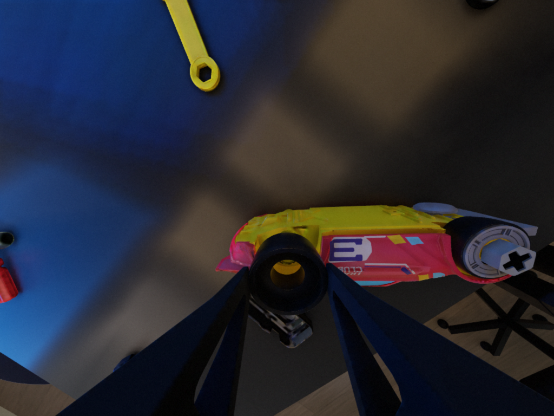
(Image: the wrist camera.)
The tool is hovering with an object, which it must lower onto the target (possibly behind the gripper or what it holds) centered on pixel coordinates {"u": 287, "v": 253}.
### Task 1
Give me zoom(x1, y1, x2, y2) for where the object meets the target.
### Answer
zoom(240, 210, 340, 310)
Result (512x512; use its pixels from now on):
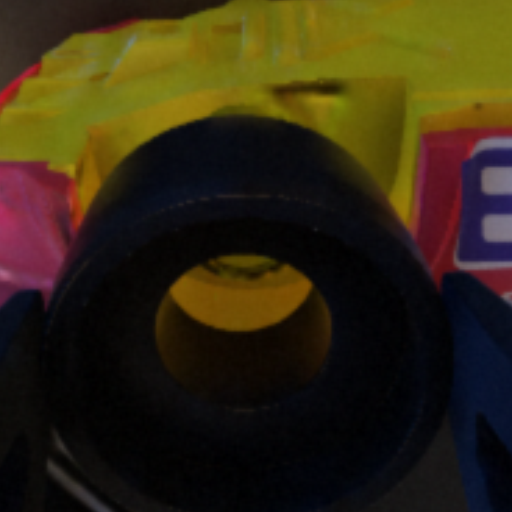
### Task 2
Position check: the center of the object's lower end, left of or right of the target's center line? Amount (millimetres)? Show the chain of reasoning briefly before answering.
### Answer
Leading end at (239, 262), target at (241, 222)
Gap along the axis ≈ 10.7 mm
Pushed straight on, it lands at (241, 223)
Its miss has a component of 0.8 px left
Scale that way ≈ 6.7 px/mm
Offset = 0.8 / 6.7 = 0.1 mm
Final answer: Left, 0.1 mm
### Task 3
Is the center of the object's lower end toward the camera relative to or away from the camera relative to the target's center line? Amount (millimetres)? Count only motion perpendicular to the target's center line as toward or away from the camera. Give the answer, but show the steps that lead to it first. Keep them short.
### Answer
Leading end at (239, 262), target at (241, 222)
Gap along the axis ≈ 10.7 mm
Pushed straight on, it lands at (241, 223)
Its miss has a component of 1.1 px away from the camera
Scale that way ≈ 6.1 px/mm
Offset = 1.1 / 6.1 = 0.2 mm
Final answer: Away, 0.2 mm
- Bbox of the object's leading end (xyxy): [79, 112, 401, 397]
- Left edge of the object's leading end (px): (78, 255)
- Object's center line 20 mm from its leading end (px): (244, 360)
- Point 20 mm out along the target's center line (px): (238, 299)
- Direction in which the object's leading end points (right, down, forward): [0.02, -0.26, 0.97]
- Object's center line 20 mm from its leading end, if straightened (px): (234, 354)
